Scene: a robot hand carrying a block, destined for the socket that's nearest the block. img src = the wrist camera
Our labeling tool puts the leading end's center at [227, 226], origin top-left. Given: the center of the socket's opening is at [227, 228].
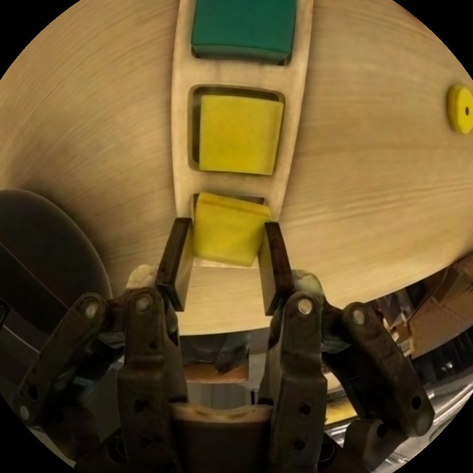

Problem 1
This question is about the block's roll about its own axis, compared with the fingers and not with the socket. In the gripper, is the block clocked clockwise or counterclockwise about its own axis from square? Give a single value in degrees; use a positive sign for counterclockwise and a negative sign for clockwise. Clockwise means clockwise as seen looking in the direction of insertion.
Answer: -11

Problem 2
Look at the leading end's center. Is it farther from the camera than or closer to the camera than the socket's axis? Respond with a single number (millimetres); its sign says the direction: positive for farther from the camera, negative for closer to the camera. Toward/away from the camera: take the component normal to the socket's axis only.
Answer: -4.8

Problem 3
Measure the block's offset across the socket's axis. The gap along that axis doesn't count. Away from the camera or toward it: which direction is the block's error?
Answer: Toward the camera.

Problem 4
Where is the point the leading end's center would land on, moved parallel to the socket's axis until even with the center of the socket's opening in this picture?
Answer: [227, 220]

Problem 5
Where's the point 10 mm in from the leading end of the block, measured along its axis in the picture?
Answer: [227, 238]

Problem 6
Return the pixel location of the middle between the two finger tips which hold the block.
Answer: [226, 232]

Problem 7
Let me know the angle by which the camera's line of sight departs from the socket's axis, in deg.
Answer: 36

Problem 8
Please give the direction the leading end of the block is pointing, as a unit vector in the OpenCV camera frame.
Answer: [-0.01, -0.60, 0.80]

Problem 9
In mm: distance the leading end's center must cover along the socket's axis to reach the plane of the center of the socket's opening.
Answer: 5.0 mm

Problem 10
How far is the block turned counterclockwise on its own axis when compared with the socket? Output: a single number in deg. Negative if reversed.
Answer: -9

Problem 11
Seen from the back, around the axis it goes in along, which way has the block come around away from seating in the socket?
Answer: Clockwise

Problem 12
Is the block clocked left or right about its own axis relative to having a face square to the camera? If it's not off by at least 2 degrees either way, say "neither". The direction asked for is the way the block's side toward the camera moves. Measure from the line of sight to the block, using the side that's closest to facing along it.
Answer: right

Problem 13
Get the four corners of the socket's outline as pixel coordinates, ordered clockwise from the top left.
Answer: [188, 193], [269, 198], [258, 256], [192, 252]

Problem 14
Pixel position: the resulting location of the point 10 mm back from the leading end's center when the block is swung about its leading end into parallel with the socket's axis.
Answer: [227, 238]

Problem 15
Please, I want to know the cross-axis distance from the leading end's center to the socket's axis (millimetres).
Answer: 4.9
